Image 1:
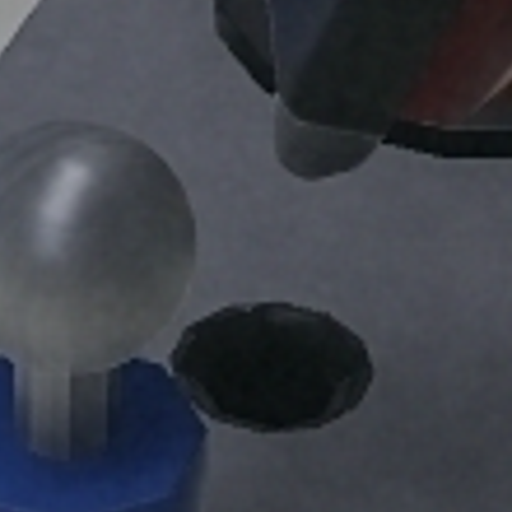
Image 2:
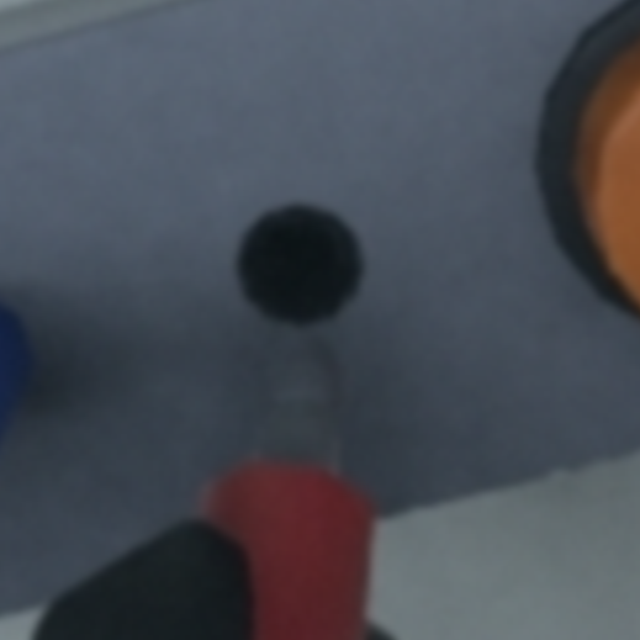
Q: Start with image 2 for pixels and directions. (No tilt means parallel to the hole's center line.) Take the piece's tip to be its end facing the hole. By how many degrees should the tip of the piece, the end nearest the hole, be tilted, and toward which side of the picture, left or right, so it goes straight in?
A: 5° to the left
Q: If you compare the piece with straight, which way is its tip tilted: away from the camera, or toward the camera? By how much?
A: Toward the camera, 28 degrees
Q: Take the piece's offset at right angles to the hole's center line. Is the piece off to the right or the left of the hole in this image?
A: The right
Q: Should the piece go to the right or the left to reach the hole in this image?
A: The left
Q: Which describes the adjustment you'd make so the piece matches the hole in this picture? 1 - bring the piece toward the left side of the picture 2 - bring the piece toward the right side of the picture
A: 1
